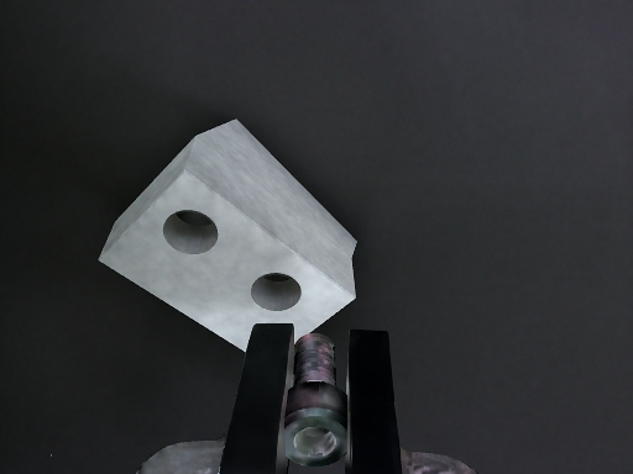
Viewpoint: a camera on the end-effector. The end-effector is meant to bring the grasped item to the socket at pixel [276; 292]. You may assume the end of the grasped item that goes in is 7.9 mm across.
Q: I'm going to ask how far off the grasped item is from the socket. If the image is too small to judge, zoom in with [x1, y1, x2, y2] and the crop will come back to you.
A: [170, 144, 500, 474]
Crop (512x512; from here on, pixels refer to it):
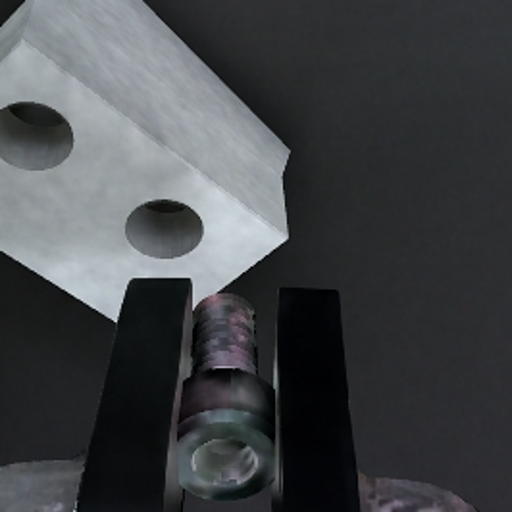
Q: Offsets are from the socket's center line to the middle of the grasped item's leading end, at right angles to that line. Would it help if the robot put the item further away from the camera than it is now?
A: Yes
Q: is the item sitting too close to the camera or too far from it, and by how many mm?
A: too close to the camera, 4.5 mm
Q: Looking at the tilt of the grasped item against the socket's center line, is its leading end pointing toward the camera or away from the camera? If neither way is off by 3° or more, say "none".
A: Away
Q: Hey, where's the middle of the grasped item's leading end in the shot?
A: (223, 318)
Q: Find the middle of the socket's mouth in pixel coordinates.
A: (164, 230)
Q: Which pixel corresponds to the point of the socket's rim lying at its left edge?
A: (124, 229)
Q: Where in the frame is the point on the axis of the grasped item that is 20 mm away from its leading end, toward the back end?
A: (224, 437)
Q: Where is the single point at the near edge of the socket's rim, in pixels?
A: (164, 199)
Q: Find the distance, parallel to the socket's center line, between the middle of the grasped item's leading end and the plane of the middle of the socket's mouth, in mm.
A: 21.8 mm
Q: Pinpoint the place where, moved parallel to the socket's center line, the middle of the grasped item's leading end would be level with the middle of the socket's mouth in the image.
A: (221, 207)
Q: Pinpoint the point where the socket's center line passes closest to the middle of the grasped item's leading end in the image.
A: (158, 342)
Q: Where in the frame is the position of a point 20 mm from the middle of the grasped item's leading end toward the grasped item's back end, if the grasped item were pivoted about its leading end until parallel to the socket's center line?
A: (226, 454)
